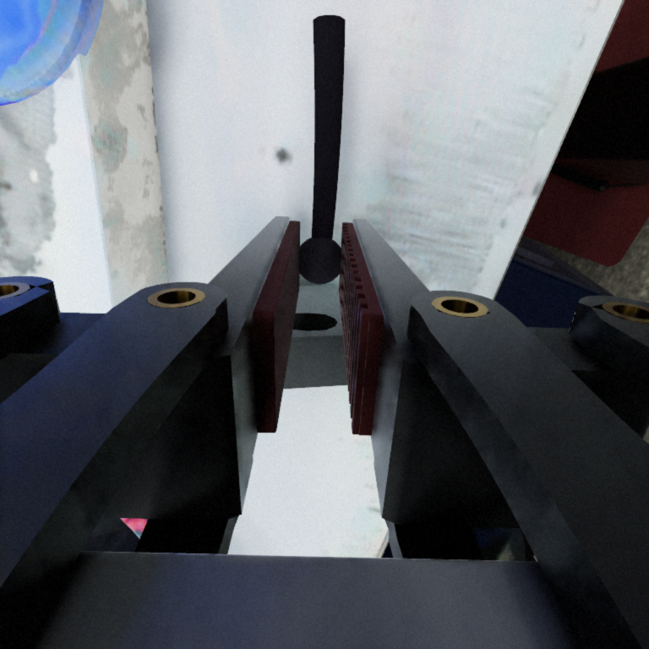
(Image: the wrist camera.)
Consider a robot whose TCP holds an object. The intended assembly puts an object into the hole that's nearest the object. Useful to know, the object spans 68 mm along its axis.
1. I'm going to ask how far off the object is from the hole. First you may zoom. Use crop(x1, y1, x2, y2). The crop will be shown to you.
crop(110, 50, 450, 390)
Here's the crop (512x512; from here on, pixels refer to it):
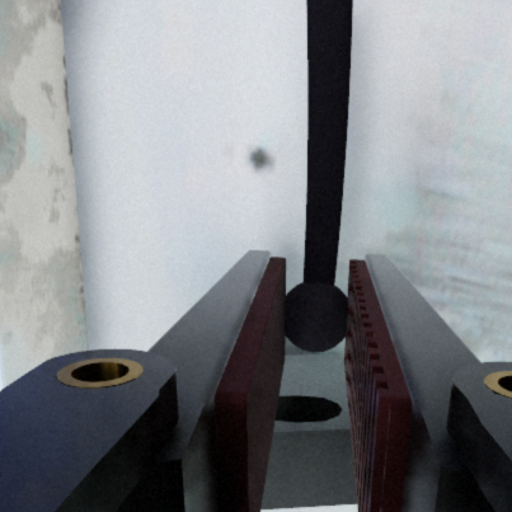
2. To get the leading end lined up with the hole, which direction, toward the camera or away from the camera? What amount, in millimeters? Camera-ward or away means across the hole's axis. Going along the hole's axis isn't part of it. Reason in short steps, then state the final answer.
Leading end at (315, 352), hole at (297, 408)
Gap along the axis ≈ 13.3 mm
Pushed straight in, it lands at (313, 412)
Its miss has a component of 3.8 px toward the camera
Scale that way ≈ 1.8 px/mm
Offset = 3.8 / 1.8 = 2.1 mm
Answer: 2.1 mm away
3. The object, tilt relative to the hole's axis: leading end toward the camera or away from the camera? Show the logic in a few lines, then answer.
Leading end at (315, 352)
50 mm back along its center line: (321, 74)
If it were straight, that would be at (321, 73)
The difference has a component of 1.3 px away from the camera
At about 0.72 px/mm, that's 1.3 / 0.72 = 1.8 mm
Its rear end leans asin(1.8 / 50) = 2° that way, so its leading end points toward the camera
Answer: Toward
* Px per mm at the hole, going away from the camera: 1.8
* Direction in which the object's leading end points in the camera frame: [-0.03, 0.93, 0.35]
